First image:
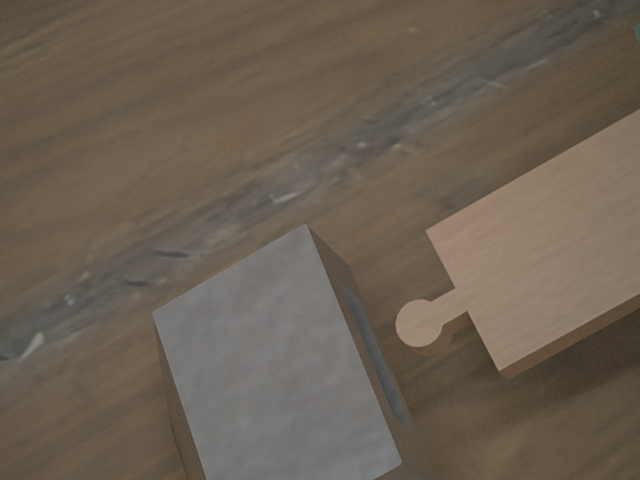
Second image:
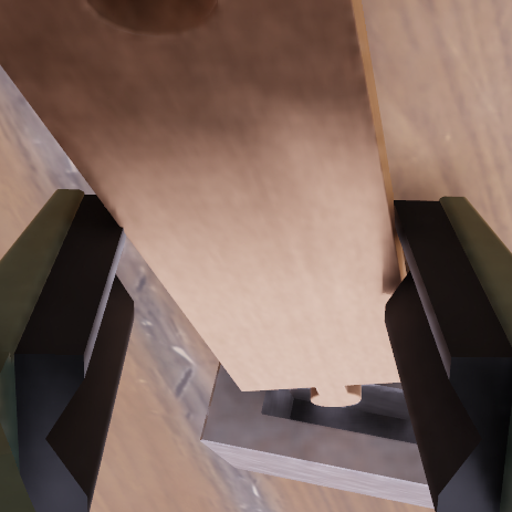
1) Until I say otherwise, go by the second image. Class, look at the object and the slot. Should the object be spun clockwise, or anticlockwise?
clockwise
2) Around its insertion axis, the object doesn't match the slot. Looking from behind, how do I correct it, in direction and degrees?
Clockwise by 13°
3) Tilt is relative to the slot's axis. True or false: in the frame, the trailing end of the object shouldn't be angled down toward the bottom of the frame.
False
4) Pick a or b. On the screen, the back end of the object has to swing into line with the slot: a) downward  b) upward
a
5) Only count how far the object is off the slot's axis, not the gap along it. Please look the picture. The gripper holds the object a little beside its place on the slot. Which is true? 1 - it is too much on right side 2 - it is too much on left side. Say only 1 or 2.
2
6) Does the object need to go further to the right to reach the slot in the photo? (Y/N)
Y
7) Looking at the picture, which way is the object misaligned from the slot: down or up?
Up
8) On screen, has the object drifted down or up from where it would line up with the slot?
Up
